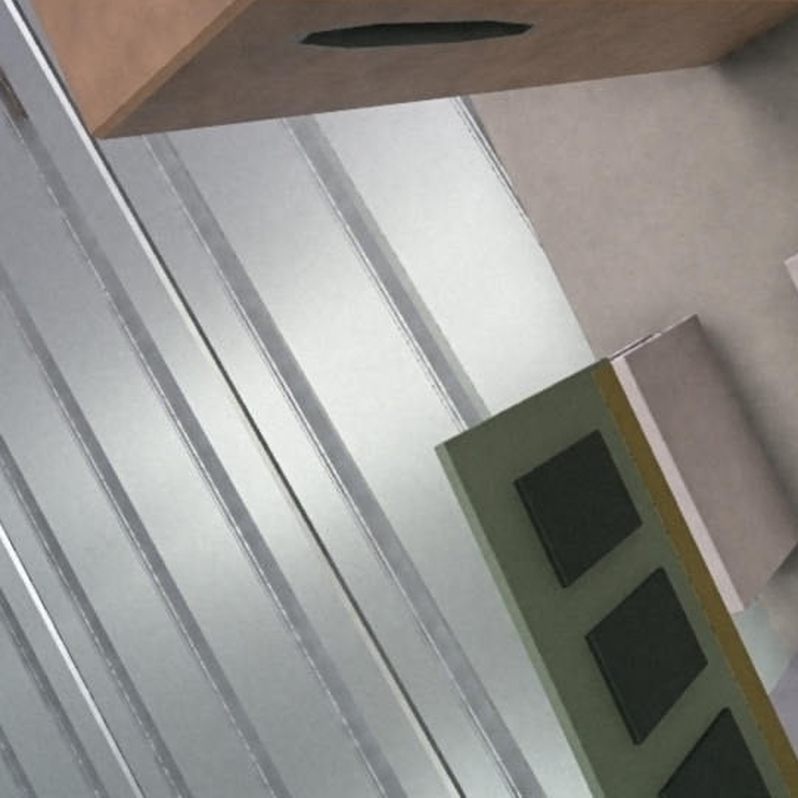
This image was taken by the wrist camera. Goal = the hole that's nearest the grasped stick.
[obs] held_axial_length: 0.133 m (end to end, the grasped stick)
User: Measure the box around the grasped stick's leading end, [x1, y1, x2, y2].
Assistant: [433, 356, 607, 446]
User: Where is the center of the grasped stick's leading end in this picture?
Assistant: (529, 396)
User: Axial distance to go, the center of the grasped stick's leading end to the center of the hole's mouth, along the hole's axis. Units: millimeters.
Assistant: 30 mm
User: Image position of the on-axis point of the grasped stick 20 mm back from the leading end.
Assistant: (622, 596)
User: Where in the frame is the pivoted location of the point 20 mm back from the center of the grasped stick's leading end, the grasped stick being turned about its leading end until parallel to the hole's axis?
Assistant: (622, 594)
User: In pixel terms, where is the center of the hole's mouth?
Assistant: (431, 33)
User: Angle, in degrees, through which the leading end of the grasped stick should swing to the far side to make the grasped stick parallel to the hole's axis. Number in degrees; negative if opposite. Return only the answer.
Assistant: -1.5
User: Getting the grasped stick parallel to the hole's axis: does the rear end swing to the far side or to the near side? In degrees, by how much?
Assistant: 1.5° to the far side
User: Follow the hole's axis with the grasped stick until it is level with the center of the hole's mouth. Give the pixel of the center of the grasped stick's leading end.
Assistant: (393, 104)
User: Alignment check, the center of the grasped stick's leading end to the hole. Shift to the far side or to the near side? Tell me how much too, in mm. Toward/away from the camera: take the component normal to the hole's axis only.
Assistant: 16 mm to the near side
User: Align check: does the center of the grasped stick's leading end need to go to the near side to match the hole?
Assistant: Yes
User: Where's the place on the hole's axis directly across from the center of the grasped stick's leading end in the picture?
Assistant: (593, 377)
